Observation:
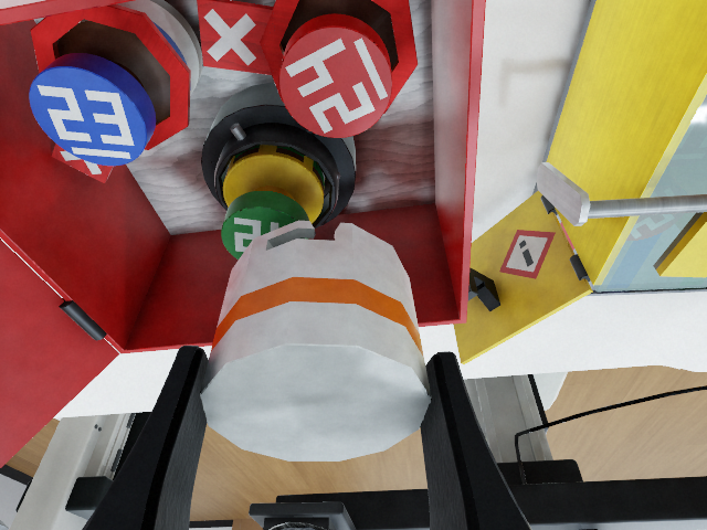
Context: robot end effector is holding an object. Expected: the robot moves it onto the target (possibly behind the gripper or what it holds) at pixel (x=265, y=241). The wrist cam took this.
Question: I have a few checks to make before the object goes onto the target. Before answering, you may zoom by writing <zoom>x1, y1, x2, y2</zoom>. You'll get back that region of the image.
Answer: <zoom>90, 130, 490, 530</zoom>
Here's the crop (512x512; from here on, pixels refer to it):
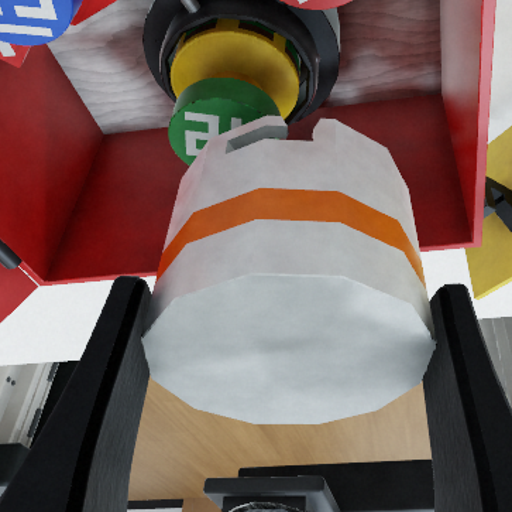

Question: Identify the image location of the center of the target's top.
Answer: (224, 141)

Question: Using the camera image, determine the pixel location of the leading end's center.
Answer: (295, 204)

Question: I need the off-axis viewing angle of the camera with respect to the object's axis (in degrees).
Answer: 46°

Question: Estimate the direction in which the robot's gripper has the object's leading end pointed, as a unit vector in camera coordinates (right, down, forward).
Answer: [-0.03, -0.67, 0.74]

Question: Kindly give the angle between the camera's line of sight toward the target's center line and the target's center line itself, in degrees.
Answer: 45°

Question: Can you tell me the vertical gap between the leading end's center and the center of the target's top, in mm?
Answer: 19 mm

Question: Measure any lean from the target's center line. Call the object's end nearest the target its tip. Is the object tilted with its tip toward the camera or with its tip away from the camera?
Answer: It's tilted 5° with its tip away from the camera.

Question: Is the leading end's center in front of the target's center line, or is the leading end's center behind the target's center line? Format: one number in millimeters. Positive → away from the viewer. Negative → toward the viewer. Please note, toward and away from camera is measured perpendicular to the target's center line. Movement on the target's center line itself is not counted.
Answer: 2

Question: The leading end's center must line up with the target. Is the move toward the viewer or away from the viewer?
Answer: Toward
